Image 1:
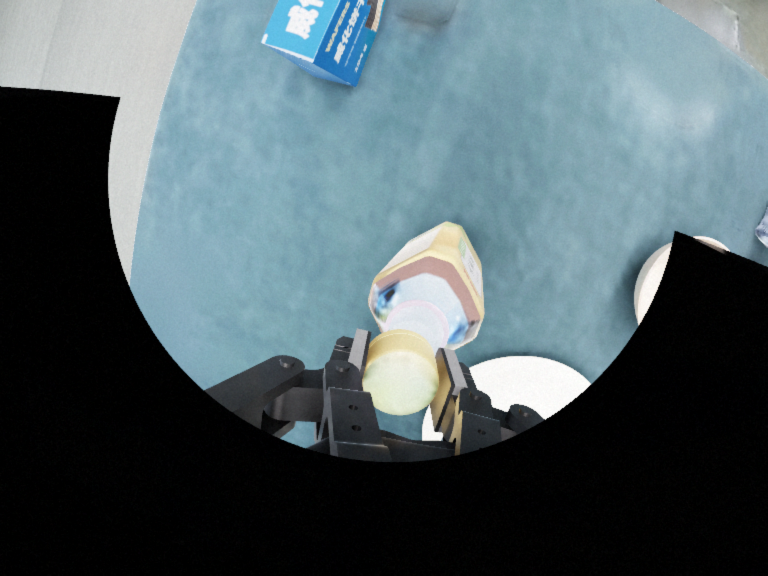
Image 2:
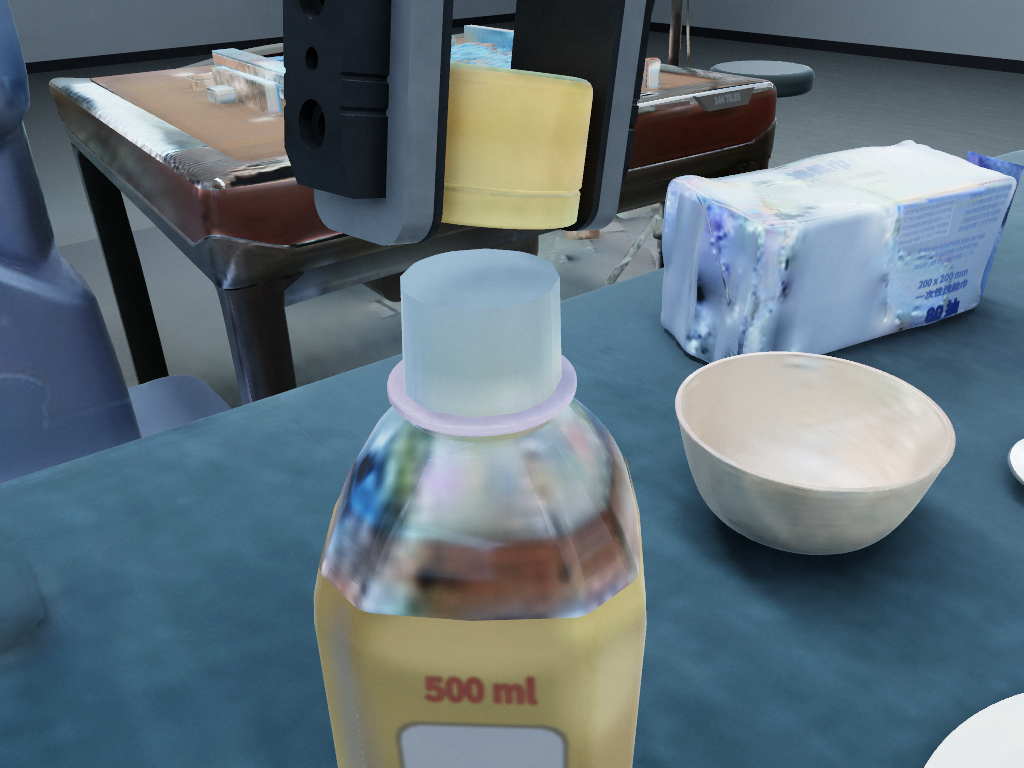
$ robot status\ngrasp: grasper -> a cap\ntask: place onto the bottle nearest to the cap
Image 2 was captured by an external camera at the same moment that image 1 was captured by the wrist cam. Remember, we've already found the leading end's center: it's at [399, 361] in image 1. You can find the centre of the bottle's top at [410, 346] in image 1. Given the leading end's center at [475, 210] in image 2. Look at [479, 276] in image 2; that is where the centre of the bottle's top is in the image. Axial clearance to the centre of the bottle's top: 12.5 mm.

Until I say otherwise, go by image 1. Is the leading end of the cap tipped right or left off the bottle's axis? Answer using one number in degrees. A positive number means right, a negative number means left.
-12

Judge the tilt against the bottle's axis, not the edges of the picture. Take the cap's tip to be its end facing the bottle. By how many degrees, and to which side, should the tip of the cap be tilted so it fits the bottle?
12° to the right

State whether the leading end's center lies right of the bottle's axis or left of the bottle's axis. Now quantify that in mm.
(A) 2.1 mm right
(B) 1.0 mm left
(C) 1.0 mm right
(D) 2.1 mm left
D

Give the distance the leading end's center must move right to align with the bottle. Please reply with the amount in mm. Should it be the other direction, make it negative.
2.1

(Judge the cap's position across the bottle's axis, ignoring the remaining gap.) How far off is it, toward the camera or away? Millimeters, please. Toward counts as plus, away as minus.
-2.8 mm
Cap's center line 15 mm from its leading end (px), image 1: [400, 377]
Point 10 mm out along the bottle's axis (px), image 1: [406, 355]
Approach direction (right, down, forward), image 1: [0.23, -0.27, 0.94]
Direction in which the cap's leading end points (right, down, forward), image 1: [0.02, -0.29, 0.96]
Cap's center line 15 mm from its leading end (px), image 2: [484, 111]
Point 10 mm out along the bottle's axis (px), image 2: [476, 219]
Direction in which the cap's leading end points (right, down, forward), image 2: [-0.10, 0.94, 0.33]
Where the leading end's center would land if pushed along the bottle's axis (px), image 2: [478, 284]
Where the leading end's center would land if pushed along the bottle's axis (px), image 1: [404, 349]

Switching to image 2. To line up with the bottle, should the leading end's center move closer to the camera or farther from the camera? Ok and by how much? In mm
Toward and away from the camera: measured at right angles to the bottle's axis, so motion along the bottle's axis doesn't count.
3.5 mm farther

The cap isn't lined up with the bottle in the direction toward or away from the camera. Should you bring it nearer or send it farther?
Farther

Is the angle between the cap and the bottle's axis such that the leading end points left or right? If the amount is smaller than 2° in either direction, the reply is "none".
Left
